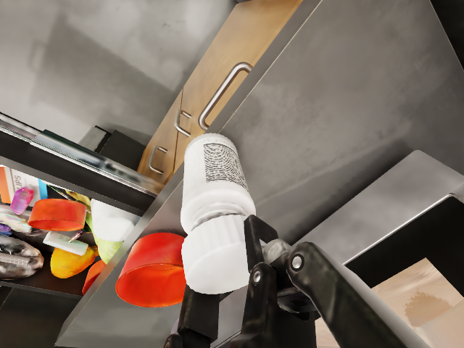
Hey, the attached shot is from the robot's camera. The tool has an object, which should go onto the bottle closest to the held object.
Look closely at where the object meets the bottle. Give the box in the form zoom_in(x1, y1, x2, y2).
zoom_in(170, 190, 300, 320)
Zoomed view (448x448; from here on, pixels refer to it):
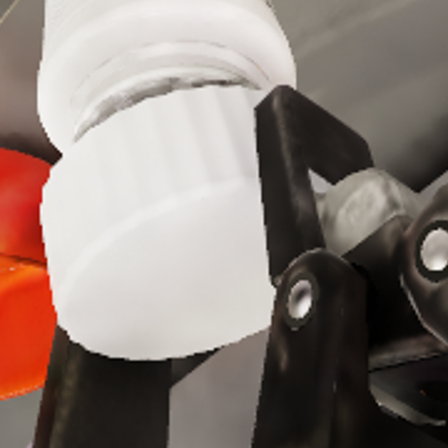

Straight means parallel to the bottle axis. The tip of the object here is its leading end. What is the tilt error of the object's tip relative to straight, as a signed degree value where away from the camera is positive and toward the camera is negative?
-3.0°

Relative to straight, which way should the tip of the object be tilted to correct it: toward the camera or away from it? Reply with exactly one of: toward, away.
away

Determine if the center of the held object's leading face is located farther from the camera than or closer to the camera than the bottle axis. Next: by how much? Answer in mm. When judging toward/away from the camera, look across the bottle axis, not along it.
farther, 0.4 mm

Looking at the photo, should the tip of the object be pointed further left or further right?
It should be pointed further right.

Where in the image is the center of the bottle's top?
x=176, y=156

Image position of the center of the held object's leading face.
x=183, y=183

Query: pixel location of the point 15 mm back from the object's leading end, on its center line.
x=204, y=257

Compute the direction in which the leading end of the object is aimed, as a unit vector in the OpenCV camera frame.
[-0.27, -0.59, 0.76]

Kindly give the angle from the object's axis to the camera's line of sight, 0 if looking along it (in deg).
56.0°

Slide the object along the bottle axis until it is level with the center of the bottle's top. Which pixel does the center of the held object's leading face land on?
x=179, y=157
